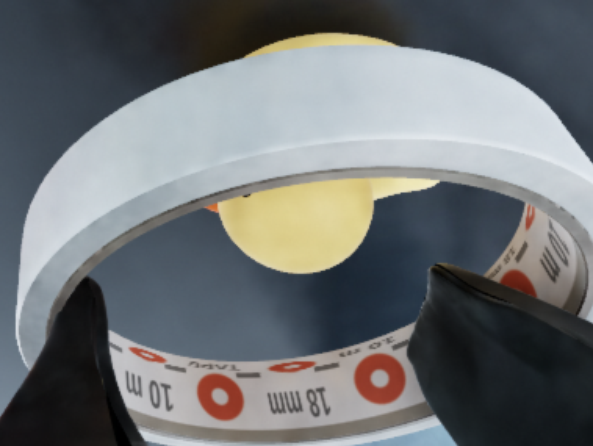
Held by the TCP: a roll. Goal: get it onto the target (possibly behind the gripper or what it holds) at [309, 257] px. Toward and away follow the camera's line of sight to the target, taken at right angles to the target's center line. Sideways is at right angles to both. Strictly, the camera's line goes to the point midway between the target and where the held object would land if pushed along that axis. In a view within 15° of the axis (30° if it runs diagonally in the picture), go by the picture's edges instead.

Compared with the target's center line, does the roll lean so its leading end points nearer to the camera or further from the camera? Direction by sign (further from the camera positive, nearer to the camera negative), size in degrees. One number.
1.2

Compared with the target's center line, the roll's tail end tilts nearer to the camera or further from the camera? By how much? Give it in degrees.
Nearer, 1.2 deg

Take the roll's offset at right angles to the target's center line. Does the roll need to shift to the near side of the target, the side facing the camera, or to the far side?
far

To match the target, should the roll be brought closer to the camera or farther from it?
Farther
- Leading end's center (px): [275, 252]
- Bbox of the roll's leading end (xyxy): [23, 38, 573, 374]
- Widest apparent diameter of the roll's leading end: 557 px
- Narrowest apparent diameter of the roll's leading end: 324 px
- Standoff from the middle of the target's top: 2.5 mm
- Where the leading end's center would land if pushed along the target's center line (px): [273, 241]
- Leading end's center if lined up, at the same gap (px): [313, 268]
